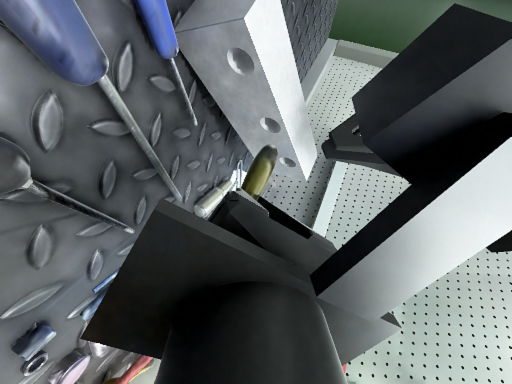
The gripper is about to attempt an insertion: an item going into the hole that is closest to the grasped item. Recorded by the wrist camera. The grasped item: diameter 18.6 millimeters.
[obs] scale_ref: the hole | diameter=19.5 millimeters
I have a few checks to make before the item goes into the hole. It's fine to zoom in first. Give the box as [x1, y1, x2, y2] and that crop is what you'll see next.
[230, 100, 340, 210]
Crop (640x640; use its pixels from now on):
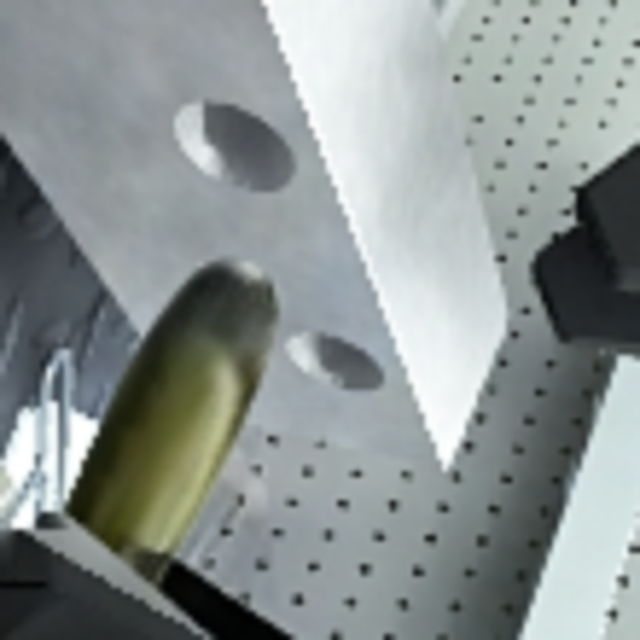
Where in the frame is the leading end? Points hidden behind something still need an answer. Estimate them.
(242, 278)
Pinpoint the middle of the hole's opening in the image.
(234, 148)
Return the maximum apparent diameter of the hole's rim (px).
132
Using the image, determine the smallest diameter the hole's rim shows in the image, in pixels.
74
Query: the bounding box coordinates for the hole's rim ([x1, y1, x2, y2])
[174, 101, 295, 192]
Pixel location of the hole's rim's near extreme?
(250, 113)
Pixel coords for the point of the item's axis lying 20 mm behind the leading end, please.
(188, 390)
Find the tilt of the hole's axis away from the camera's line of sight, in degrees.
57.6
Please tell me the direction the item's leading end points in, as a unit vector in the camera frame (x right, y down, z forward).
[0.41, -0.87, 0.29]
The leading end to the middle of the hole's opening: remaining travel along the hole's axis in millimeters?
16.9 mm
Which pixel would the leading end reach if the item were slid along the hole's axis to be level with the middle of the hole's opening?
(286, 187)
